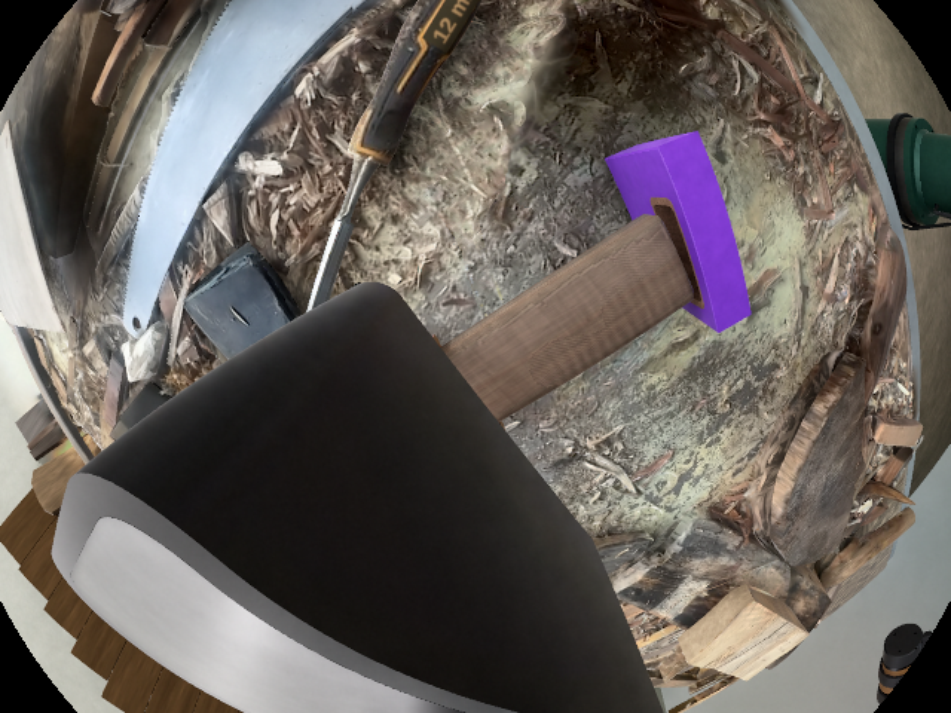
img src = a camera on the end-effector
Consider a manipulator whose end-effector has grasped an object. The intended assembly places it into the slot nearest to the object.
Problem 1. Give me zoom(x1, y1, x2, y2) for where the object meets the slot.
zoom(420, 130, 800, 510)
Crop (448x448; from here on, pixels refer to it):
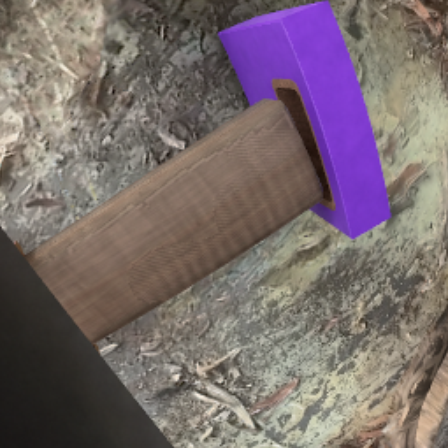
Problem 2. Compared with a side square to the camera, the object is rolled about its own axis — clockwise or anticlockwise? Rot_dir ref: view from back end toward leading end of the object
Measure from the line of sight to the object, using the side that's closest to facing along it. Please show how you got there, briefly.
Across its leading end, its midline runs from [275, 97] to [317, 192]
Square to the camera, that would run from [266, 100] to [327, 195]
So it's rolled about 25° clockwise
Final answer: clockwise
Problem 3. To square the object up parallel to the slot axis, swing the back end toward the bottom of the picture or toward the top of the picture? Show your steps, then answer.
Leading end at [298, 147]
50 mm back along its center line: [202, 210]
If it were straight, that would be at [195, 198]
The difference has a component of 13.4 px toward the bottom of the picture
At about 2.49 px/mm, that's 13.4 / 2.49 = 5.4 mm
Its back end leans asin(5.4 / 50) = 6° that way, so its leading end points toward the top of the picture
Final answer: up
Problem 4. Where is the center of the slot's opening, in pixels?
[305, 144]
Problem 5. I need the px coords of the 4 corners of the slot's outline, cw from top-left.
[273, 86], [297, 89], [333, 204], [310, 191]
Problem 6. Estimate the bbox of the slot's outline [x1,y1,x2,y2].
[273, 86, 333, 204]
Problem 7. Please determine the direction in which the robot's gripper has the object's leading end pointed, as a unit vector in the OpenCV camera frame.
[0.82, -0.53, -0.22]
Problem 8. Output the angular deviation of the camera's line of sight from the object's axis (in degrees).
68 deg
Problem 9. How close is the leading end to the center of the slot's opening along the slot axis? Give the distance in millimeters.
4.4 mm
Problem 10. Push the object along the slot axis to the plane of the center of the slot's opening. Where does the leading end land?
[306, 142]
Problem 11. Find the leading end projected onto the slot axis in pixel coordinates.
[297, 148]
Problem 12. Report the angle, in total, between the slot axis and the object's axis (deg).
6 deg
